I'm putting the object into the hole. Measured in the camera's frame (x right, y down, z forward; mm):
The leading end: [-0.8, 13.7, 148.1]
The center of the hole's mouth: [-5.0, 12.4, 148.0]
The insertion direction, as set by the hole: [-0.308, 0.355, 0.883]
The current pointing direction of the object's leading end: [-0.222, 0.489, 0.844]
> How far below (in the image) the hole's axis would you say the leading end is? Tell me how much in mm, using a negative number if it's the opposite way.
+1.1

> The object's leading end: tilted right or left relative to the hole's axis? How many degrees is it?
5° right

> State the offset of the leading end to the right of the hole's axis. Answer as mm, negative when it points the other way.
+4.2

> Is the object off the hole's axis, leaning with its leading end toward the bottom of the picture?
Yes
